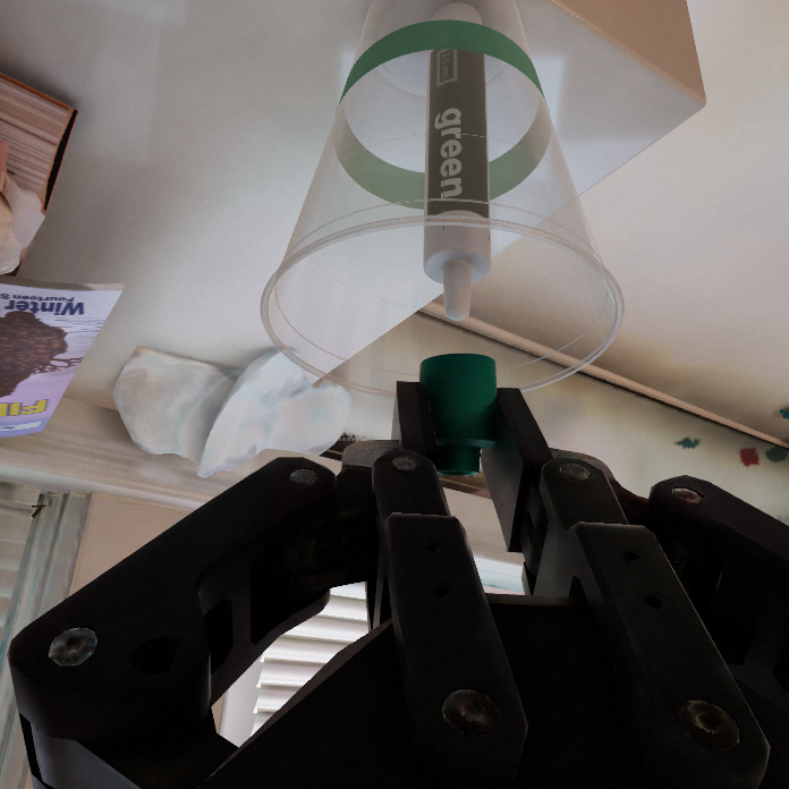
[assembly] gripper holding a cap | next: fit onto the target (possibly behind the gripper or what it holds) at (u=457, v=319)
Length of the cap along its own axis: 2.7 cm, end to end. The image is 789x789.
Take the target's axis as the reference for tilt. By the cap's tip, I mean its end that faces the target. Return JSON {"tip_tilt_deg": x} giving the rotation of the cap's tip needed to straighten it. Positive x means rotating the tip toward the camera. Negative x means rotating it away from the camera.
{"tip_tilt_deg": -11}
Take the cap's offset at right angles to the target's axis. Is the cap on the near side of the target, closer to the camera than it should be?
Yes
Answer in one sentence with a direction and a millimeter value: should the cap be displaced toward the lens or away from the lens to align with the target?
It should be displaced 1.9 mm away from the lens.
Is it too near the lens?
Yes
